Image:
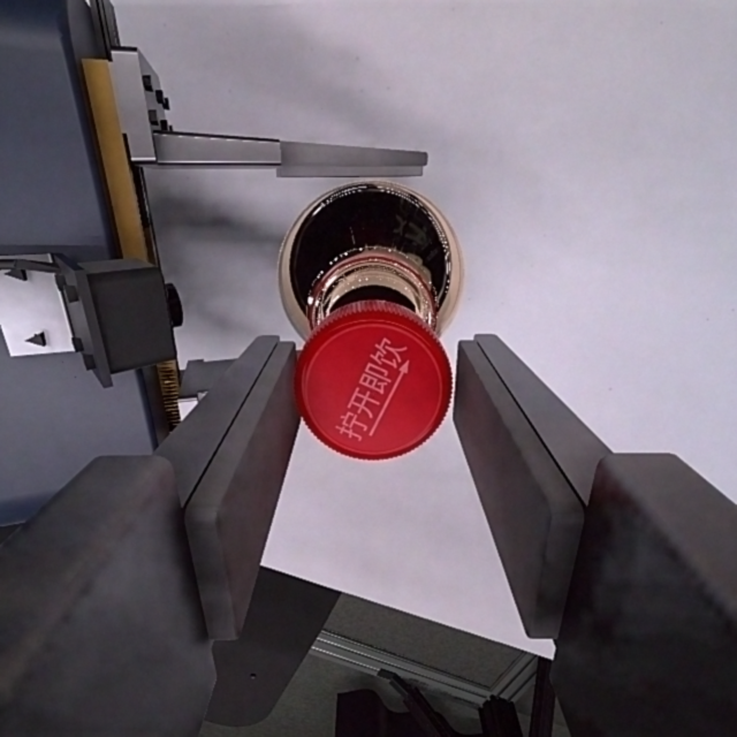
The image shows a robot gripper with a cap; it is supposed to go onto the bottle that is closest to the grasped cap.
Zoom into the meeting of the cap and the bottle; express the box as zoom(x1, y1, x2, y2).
zoom(210, 220, 500, 510)
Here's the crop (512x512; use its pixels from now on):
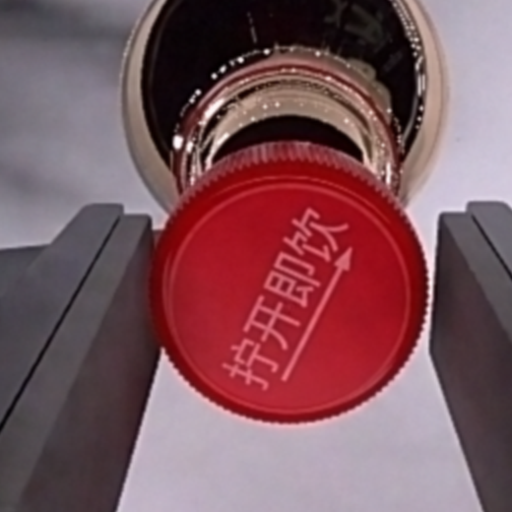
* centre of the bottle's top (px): (289, 204)
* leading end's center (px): (287, 267)
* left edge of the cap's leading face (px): (161, 272)
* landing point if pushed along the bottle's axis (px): (287, 250)
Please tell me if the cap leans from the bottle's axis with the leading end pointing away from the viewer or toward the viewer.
away
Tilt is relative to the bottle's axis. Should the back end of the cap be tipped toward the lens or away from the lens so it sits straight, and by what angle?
Away from the lens, 6°
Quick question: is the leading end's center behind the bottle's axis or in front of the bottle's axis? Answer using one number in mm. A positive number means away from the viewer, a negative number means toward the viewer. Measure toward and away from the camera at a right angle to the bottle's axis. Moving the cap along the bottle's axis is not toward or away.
6
